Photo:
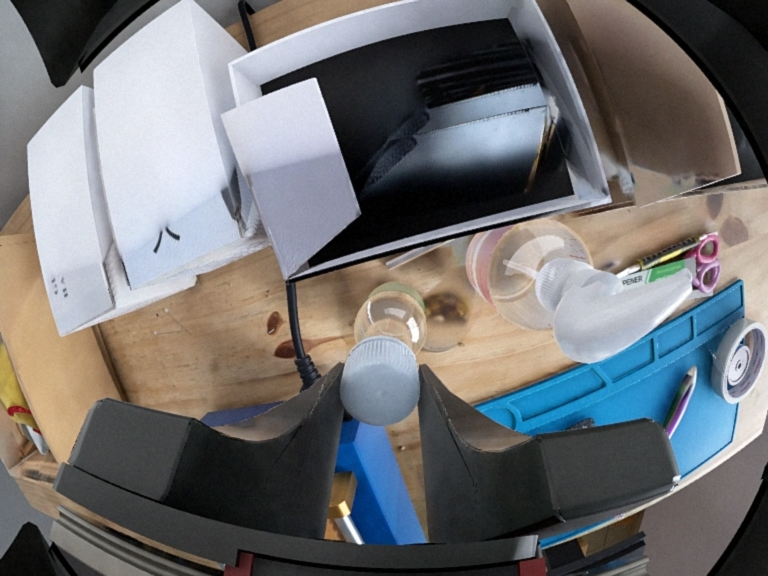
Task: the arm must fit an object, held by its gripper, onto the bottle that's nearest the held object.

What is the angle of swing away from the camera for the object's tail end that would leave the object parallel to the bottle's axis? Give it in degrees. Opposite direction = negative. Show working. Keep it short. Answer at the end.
If it were straight, the object would be seen about 24° from end-on
It's seen about 28° from end-on
Its tail end leans 28 - 24 = 4° away from the camera, so its leading end points toward the camera
Final answer: -4
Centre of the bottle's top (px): (384, 353)
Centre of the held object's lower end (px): (381, 368)
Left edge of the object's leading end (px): (346, 361)
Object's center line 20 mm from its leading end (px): (379, 391)
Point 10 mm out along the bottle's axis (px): (382, 361)
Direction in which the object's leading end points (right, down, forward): [0.02, -0.24, 0.97]
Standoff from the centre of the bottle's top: 18.0 mm
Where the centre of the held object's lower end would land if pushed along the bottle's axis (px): (384, 354)
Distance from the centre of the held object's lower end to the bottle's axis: 0.1 mm
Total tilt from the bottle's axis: 5°
